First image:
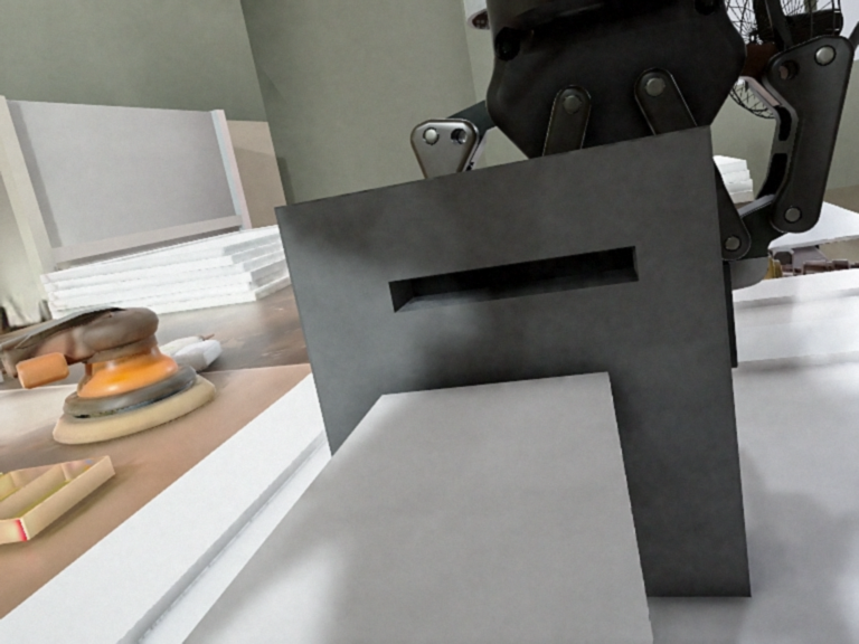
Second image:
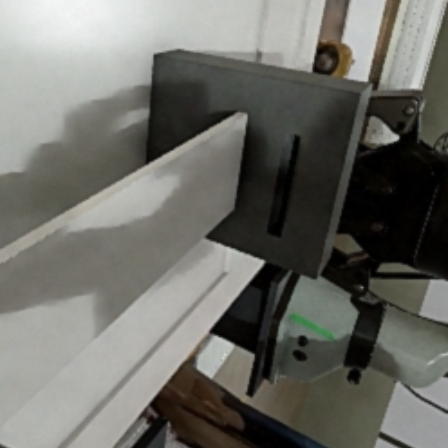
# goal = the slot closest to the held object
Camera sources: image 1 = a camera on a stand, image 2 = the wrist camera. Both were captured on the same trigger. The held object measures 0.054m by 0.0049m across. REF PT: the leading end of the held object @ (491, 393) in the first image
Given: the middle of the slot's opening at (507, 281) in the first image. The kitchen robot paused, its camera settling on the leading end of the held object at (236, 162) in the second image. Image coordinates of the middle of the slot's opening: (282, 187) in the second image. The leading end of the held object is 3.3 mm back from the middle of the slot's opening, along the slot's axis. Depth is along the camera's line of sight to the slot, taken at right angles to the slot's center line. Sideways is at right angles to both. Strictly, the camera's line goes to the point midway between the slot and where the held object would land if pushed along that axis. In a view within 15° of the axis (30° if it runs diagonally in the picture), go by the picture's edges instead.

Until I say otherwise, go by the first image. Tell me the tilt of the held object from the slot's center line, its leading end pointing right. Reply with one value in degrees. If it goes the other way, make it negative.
-1
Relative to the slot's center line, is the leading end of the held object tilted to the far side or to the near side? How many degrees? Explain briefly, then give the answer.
Leading end at (491, 393)
50 mm back along its center line: (455, 499)
If it were straight, that would be at (446, 501)
The difference has a component of 5.9 px to the near side
At about 5.33 px/mm, that's 5.9 / 5.33 = 1.1 mm
Its back end leans asin(1.1 / 50) = 1° that way, so its leading end points to the far side
Answer: 1° to the far side
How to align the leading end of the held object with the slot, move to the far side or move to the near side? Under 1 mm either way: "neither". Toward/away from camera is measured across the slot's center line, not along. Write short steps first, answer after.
The first image: leading end at (491, 393), slot at (507, 281)
The second image: leading end at (236, 162), slot at (282, 187)
Let g be the gap along the axis, d the offset away from the first image's camera, and s the offset to the right in the first image
s ≈ 8.1 mm
In the first image it looks 24.2 mm out along the axis: 0.23 g + 0.97 d - 0.12 s = 24.2
In the second image it looks 7.7 mm out along the axis: 0.46 g - 0.04 d + 0.89 s = 7.7
Solving: g = 3.3 mm, d = 25.2 mm
Answer: Near side
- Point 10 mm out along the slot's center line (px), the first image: (502, 290)
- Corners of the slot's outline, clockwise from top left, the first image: (388, 281), (635, 245), (639, 280), (394, 313)
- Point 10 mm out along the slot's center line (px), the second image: (276, 193)
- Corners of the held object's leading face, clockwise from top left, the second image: (238, 111), (247, 113), (234, 209), (226, 206)
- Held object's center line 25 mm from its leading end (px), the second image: (215, 178)
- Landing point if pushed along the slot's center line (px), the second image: (238, 160)
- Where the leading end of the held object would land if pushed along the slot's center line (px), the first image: (493, 388)
